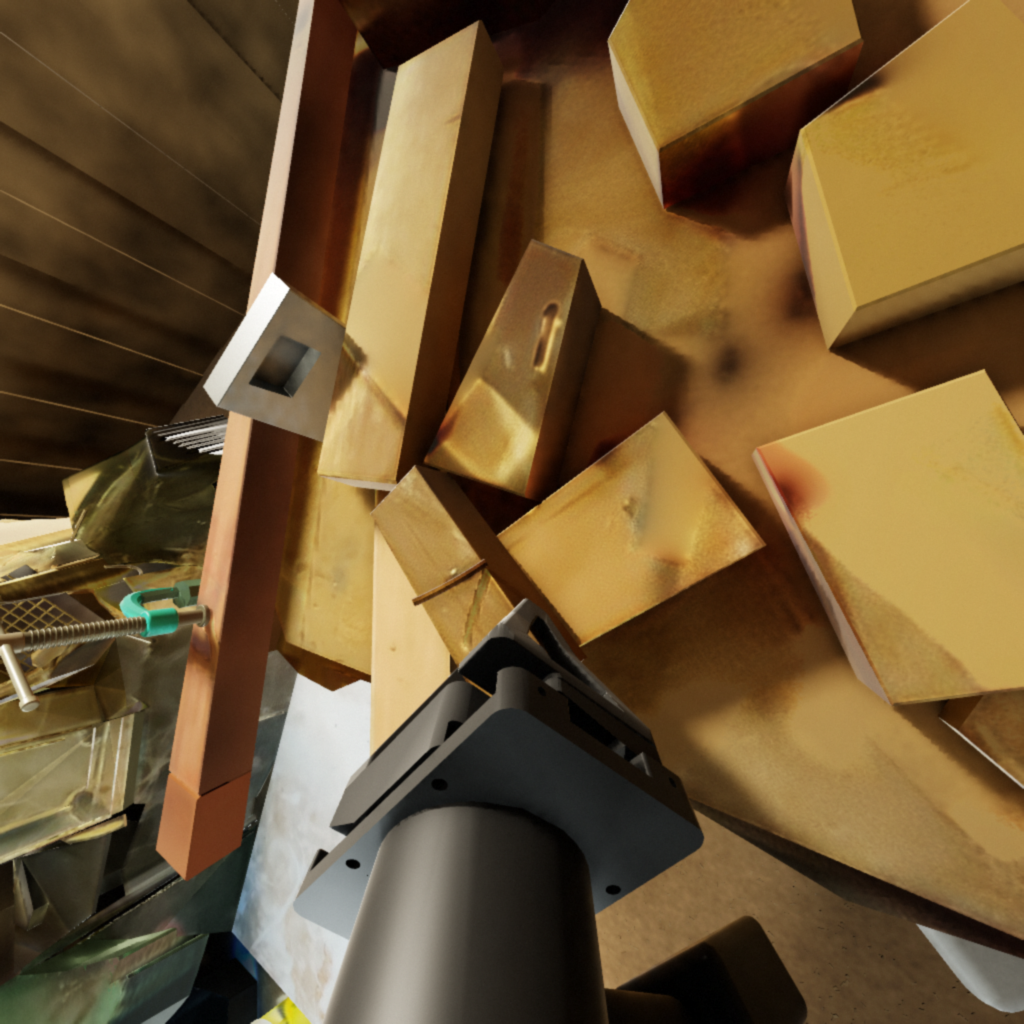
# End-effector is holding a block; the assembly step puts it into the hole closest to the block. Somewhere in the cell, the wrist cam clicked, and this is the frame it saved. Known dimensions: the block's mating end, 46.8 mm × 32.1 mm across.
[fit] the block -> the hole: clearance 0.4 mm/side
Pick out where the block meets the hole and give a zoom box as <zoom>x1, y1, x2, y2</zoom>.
<zoom>130, 290, 590, 750</zoom>
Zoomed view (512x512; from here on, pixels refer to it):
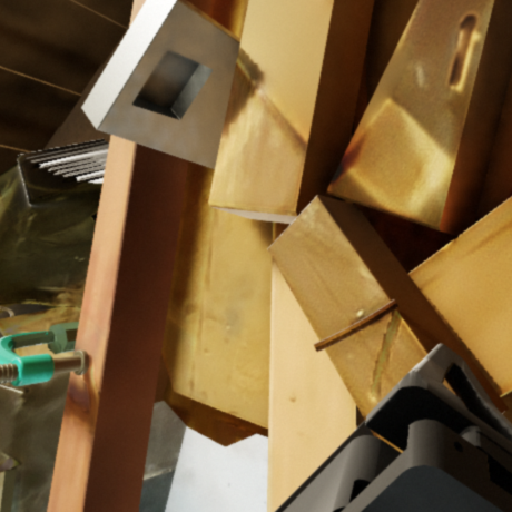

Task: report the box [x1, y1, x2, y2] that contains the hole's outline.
[132, 49, 213, 119]

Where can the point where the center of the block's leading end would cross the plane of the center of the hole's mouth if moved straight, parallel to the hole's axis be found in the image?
x=191, y=90

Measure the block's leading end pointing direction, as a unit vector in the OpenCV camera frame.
[-0.55, -0.72, 0.42]

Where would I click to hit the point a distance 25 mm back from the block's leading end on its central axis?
x=332, y=257

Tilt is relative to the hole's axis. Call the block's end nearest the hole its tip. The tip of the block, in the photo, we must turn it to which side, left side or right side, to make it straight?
left

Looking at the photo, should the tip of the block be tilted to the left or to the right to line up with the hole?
To the left.

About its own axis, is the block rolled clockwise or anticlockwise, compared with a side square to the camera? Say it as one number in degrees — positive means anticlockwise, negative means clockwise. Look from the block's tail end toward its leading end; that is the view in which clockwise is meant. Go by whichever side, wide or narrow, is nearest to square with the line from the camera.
27

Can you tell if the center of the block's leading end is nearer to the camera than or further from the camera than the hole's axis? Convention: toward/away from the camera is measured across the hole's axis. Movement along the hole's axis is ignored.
further

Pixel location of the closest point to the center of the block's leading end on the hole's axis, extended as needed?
x=296, y=226

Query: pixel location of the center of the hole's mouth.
x=174, y=86

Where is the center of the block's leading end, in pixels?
x=312, y=225

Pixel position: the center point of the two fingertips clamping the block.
x=417, y=386

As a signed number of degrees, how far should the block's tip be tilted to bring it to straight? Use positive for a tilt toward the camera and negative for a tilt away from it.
+2°

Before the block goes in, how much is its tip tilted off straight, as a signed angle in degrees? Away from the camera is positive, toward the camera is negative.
+2°
